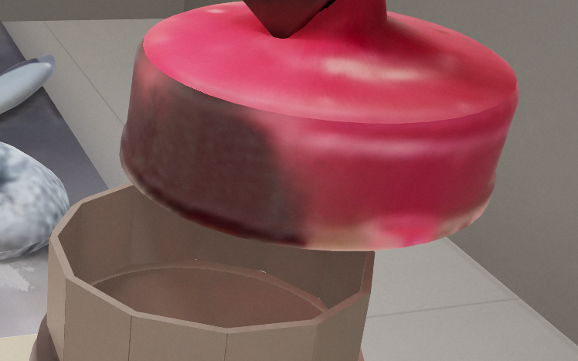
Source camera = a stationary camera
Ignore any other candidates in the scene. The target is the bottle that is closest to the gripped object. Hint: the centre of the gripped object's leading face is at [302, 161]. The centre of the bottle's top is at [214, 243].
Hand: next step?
Move the gripped object 13 mm left and 7 mm toward the camera. Then slide it straight on.

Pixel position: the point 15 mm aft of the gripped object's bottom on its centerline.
[314, 75]

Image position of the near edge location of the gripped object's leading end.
[299, 248]

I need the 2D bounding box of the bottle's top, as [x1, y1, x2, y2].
[52, 178, 373, 330]

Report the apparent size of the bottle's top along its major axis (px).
323

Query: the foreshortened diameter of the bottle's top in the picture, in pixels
150

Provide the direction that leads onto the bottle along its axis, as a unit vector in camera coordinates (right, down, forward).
[-0.07, 0.89, 0.45]

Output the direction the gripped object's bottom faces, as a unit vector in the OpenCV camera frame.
[-0.06, 0.88, 0.47]

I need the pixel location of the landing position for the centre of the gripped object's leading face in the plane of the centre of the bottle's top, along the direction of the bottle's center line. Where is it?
[292, 235]
